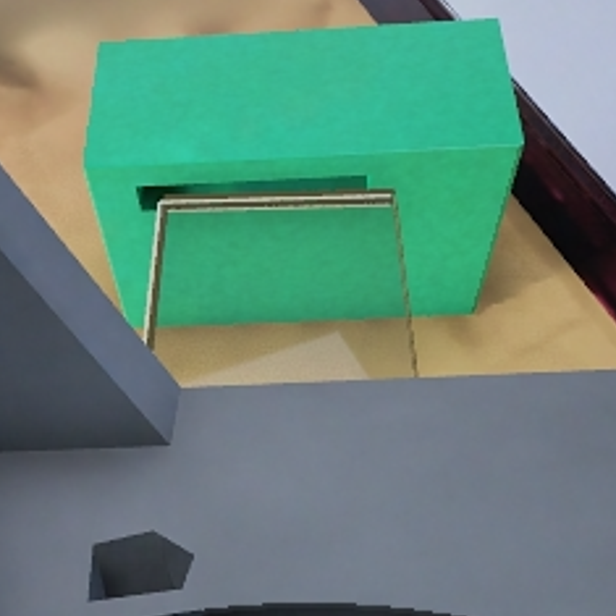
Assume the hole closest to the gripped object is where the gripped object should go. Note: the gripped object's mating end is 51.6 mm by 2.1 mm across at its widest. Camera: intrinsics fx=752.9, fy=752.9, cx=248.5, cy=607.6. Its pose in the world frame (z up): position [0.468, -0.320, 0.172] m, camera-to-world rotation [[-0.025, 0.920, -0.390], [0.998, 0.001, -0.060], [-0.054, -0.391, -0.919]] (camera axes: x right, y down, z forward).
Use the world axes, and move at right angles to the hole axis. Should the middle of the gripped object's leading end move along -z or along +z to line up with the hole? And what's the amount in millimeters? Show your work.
Move right ≈ -5.6 mm, along [-0.02, 1.00, -0.03]
Move farther from the camera ≈ 13.0 mm, along [0.00, -0.03, -1.00]
z: -5.6 × -0.03 + 13.0 × -1.0 = -12.8 mm
Answer: -z, 12.8 mm
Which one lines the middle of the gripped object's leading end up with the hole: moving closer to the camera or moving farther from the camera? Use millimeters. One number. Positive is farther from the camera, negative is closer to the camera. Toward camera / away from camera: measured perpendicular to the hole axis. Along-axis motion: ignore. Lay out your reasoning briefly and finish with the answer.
Leading end at (277, 194), hole at (253, 193)
Gap along the axis ≈ 16.9 mm
Pushed straight in, it lands at (276, 141)
Its miss has a component of 51.4 px closer to the camera
Scale that way ≈ 3.95 px/mm
Offset = 51.4 / 3.95 = 13.0 mm
Answer: 13.0
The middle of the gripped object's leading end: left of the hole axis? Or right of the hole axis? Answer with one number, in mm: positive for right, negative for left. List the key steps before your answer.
Leading end at (277, 194), hole at (253, 193)
Gap along the axis ≈ 16.9 mm
Pushed straight in, it lands at (276, 141)
Its miss has a component of 23.7 px right
Scale that way ≈ 4.26 px/mm
Offset = 23.7 / 4.26 = 5.6 mm
Answer: 5.6
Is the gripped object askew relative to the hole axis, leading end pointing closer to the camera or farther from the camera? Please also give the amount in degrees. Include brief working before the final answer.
If it were straight, the gripped object would be seen about 38° from end-on
It's seen about 35° from end-on
Its back end leans 38 - 35 = 3° closer to the camera, so its leading end points farther from the camera
Answer: farther, 3°
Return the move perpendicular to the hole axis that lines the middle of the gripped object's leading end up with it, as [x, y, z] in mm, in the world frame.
[0.1, -5.9, -12.8]
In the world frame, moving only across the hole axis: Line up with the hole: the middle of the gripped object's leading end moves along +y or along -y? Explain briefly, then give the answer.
Move right ≈ -5.6 mm, along [-0.02, 1.00, -0.03]
Move farther from the camera ≈ 13.0 mm, along [0.00, -0.03, -1.00]
y: -5.6 × 1.0 + 13.0 × -0.03 = -6.0 mm
Answer: -y
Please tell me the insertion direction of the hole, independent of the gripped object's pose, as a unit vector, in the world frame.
[-1.00, -0.02, 0.00]
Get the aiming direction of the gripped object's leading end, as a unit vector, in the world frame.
[-1.00, -0.01, -0.05]
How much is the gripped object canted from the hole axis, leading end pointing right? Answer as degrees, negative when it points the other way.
1
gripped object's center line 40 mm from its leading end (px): (277, 330)
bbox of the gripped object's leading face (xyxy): [162, 184, 394, 203]
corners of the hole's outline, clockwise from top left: (135, 186), (371, 174), (368, 200), (141, 211)
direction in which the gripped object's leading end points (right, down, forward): [0.01, -0.90, 0.43]
